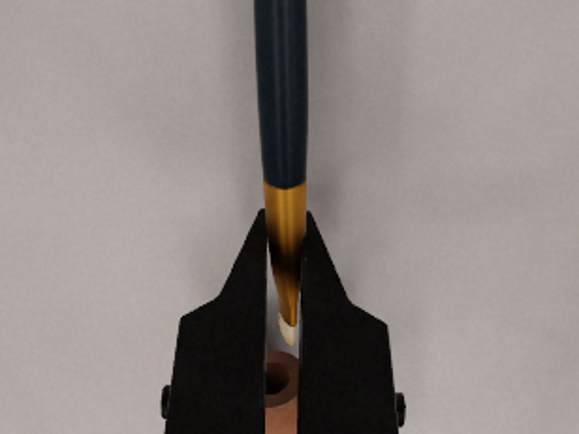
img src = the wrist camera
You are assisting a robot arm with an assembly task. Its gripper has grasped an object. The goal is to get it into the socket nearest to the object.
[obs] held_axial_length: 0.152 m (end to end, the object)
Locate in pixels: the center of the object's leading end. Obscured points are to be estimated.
x=288, y=341
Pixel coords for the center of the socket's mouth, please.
x=269, y=378
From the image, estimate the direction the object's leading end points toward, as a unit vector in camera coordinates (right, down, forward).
[0.03, 0.89, 0.46]
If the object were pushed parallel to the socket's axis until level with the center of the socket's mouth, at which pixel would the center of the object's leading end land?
x=290, y=348
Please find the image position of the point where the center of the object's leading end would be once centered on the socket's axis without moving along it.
x=267, y=371
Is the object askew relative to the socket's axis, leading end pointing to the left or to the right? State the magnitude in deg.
left, 8°
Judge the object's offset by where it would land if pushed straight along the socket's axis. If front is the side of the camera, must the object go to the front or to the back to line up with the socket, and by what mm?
To the front, 6.6 mm.
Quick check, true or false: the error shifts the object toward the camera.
False
